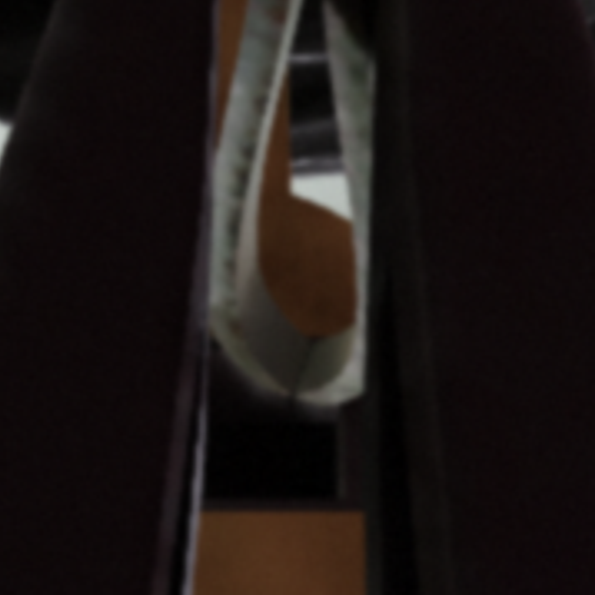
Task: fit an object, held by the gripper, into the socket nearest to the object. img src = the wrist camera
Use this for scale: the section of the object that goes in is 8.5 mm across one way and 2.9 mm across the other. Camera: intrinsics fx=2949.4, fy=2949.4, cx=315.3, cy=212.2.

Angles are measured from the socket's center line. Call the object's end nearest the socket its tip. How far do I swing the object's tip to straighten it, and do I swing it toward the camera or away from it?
7.3°, away from the camera

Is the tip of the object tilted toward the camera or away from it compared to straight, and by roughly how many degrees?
Toward the camera, 7.3°

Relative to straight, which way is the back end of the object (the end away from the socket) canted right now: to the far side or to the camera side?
Far side

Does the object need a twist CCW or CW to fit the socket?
It needs an 18.8° twist CCW.

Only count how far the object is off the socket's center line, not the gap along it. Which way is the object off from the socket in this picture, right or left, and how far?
Right, 4.4 mm

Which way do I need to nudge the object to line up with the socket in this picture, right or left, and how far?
Left, 4.4 mm
